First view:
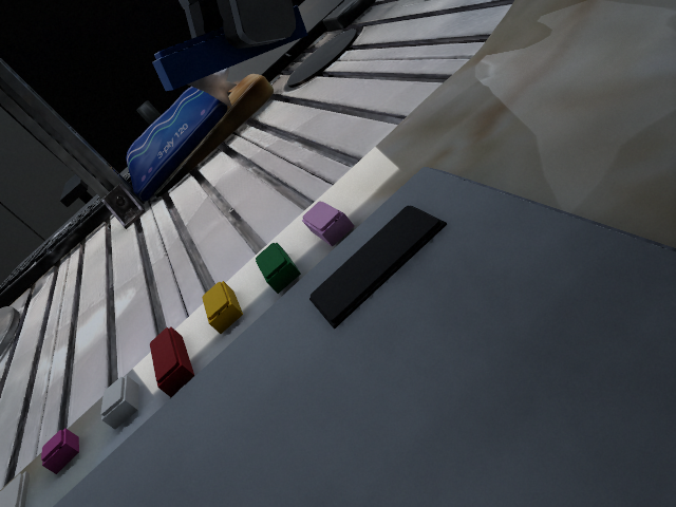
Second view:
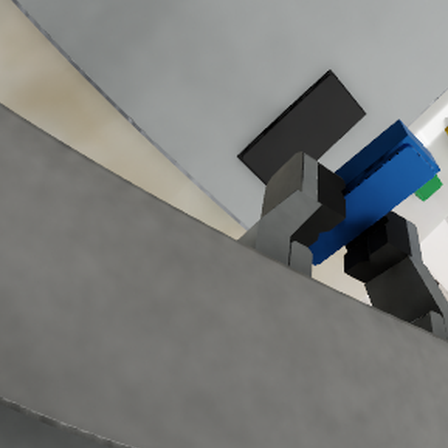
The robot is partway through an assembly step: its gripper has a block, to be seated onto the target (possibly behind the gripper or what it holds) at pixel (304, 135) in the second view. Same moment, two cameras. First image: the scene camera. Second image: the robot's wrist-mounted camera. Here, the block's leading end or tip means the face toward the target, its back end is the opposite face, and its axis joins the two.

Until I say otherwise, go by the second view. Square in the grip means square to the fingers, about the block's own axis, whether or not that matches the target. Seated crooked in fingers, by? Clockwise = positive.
+8°

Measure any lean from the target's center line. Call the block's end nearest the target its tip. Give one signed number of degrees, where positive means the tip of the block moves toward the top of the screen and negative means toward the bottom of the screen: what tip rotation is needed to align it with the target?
-13

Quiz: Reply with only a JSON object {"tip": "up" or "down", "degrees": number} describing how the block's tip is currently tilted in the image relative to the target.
{"tip": "up", "degrees": 13}

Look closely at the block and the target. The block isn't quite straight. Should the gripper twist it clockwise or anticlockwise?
clockwise

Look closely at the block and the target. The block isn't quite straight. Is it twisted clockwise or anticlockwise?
anticlockwise

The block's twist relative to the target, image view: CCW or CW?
CCW

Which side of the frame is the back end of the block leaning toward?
Left

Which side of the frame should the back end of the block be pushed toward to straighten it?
Right

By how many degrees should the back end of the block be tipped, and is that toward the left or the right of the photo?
12°, toward the right.

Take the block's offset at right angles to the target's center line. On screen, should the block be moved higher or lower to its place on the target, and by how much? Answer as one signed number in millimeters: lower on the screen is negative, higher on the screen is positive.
-10.9 mm

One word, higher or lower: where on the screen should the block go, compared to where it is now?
lower

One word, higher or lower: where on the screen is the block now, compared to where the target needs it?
higher

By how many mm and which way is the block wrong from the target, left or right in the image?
15.2 mm left

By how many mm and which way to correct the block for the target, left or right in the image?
15.2 mm right

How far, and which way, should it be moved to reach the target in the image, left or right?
15.2 mm right
